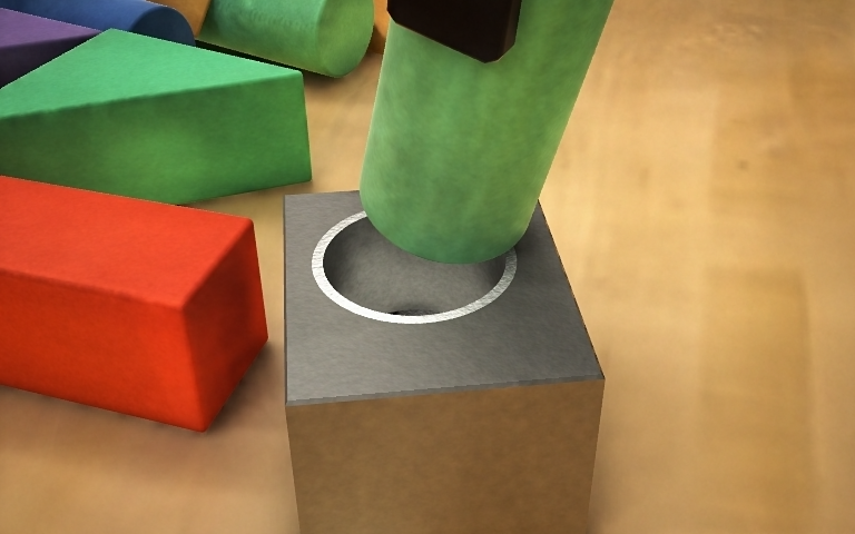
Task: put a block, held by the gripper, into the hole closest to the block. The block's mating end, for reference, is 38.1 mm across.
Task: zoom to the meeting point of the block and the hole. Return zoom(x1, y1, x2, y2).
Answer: zoom(150, 0, 640, 490)
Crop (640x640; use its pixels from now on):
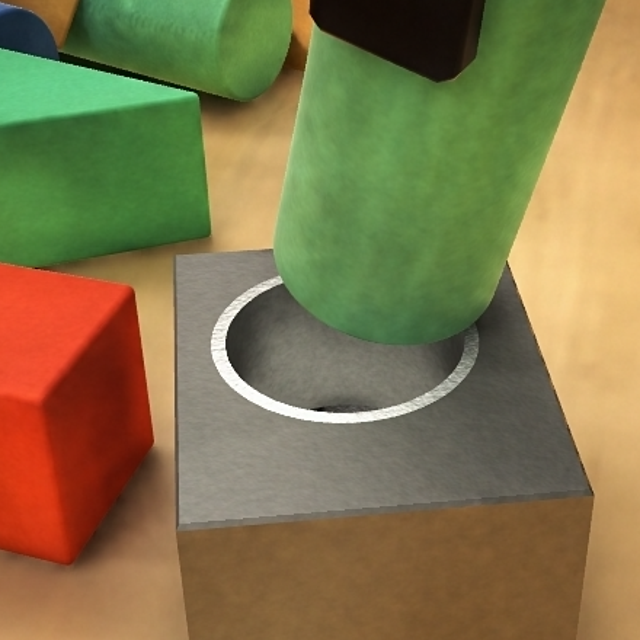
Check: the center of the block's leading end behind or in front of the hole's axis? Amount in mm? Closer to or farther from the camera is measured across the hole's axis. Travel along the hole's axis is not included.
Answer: Behind, 12.4 mm
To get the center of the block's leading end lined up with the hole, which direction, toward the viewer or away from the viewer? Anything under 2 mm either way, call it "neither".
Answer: Toward
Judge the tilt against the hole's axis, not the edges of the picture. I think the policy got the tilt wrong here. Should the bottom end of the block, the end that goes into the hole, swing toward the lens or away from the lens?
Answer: toward
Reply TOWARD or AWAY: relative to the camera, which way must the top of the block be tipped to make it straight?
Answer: AWAY
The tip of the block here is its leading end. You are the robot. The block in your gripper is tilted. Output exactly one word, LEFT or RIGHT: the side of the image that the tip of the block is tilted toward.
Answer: LEFT
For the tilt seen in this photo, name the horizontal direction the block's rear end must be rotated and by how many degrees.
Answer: Left, 11°
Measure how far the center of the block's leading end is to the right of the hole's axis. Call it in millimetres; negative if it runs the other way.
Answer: 6.7
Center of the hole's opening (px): (345, 337)
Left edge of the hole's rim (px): (225, 338)
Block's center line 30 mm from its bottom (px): (422, 125)
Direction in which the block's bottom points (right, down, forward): [-0.18, 0.62, 0.76]
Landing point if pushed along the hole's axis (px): (385, 294)
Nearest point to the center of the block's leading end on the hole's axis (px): (344, 302)
